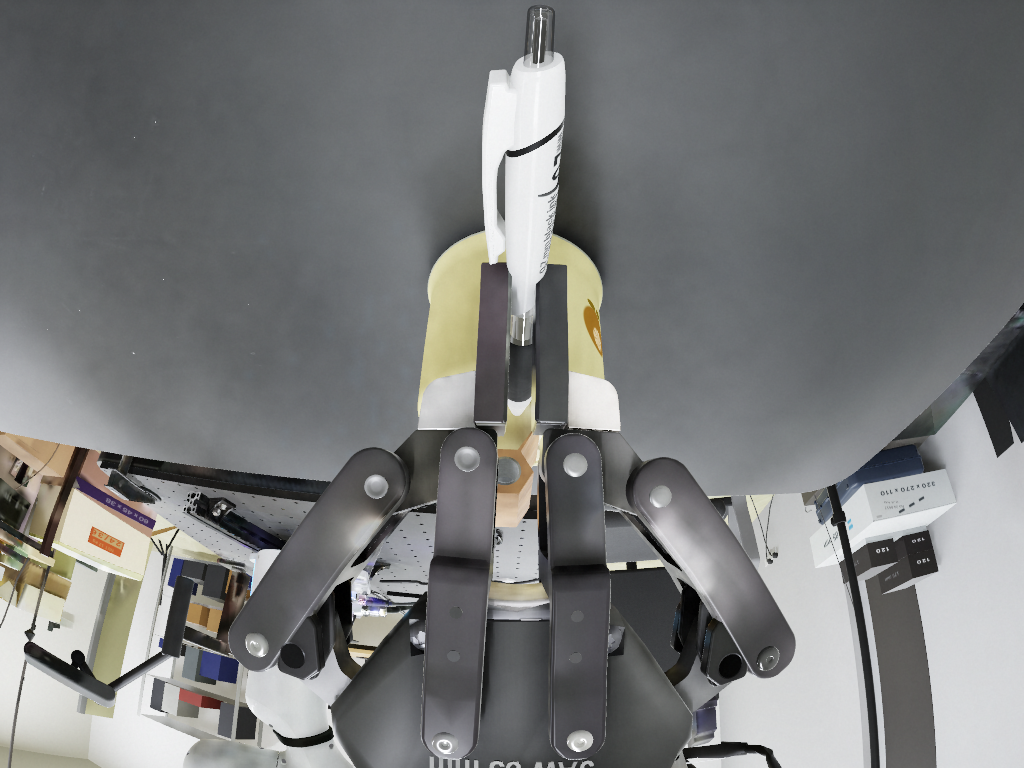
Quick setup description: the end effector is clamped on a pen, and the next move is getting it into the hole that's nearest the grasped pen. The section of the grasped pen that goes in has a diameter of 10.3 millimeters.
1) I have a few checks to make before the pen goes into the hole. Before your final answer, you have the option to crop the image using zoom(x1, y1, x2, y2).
zoom(400, 310, 610, 520)
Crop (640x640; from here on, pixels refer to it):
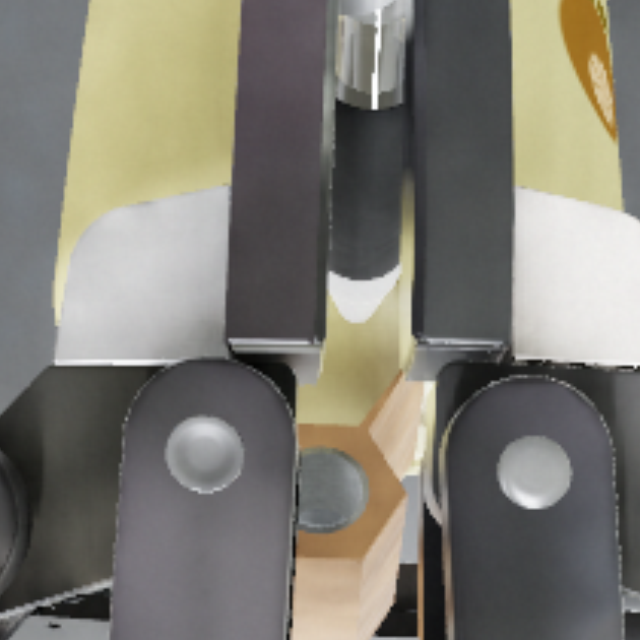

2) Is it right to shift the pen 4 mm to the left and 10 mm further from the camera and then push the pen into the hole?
No. That move goes the wrong way. Swing the pen's tail end 8.6 degrees further from the camera, pivoting on its leading end. Move the pen 4 mm to the left and 10 mm nearer to the camera. Then push it straight in.

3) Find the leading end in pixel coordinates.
(356, 307)

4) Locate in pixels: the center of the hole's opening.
(320, 489)

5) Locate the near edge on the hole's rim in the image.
(319, 527)

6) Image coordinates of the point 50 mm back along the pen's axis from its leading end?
(370, 80)

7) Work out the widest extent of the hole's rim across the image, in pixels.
84 px

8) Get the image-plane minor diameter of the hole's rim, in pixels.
75 px

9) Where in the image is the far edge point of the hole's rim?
(321, 452)

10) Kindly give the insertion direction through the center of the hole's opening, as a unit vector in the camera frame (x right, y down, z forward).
[-0.02, 0.58, 0.81]

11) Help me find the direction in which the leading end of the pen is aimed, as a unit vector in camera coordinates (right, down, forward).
[-0.02, 0.46, 0.89]

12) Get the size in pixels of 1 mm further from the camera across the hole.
6.8

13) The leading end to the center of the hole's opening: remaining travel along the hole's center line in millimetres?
30 mm

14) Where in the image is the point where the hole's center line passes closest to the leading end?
(322, 378)

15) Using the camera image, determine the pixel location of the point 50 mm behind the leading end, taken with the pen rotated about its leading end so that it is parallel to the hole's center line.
(370, 16)

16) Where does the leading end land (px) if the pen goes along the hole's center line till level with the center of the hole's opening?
(350, 425)
